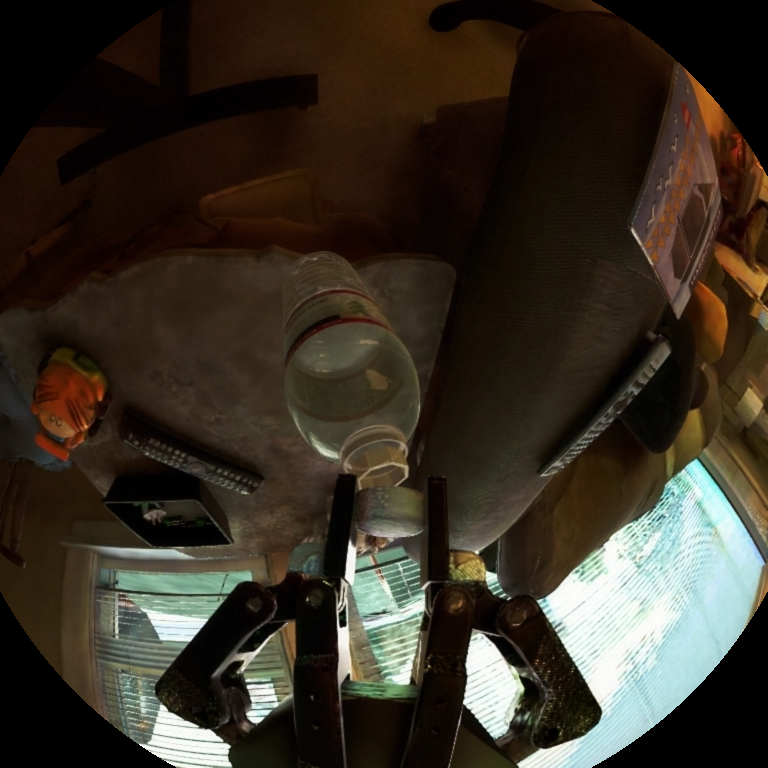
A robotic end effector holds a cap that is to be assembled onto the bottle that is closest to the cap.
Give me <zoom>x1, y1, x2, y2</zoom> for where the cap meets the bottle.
<zoom>330, 440, 450, 560</zoom>
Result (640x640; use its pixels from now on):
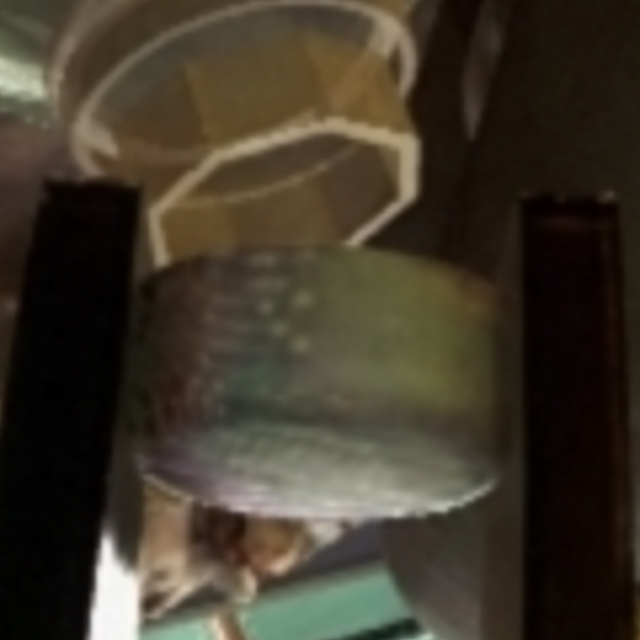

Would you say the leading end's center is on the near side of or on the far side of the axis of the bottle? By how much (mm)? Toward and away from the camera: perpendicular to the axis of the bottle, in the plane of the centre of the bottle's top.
far side, 1 mm

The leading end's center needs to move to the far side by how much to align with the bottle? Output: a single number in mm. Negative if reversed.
-1

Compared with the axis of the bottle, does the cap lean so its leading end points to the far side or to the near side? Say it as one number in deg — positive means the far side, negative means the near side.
0
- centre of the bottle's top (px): (282, 209)
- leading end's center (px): (321, 323)
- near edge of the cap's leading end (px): (291, 241)
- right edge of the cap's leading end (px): (521, 317)
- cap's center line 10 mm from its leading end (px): (315, 462)
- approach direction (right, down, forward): [-0.29, -0.64, 0.71]
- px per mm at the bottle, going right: 14.3
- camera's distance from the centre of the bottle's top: 11.4 cm
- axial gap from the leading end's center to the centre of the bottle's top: 9 mm
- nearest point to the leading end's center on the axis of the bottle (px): (321, 318)
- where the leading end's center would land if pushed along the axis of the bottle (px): (283, 215)
